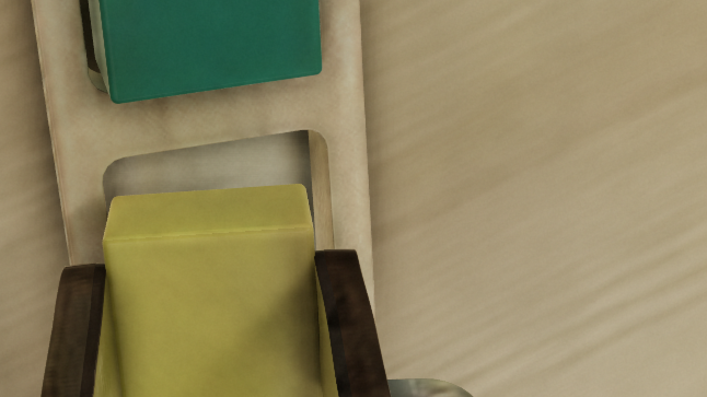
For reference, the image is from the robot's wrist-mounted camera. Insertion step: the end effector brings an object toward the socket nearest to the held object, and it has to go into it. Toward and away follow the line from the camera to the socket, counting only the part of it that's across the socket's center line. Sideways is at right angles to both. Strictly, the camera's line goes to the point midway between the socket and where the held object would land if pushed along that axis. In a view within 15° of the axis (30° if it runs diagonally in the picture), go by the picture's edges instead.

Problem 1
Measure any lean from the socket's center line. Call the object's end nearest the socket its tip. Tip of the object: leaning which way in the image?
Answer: Right
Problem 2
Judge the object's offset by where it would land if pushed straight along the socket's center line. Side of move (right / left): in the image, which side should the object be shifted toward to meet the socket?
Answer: Right
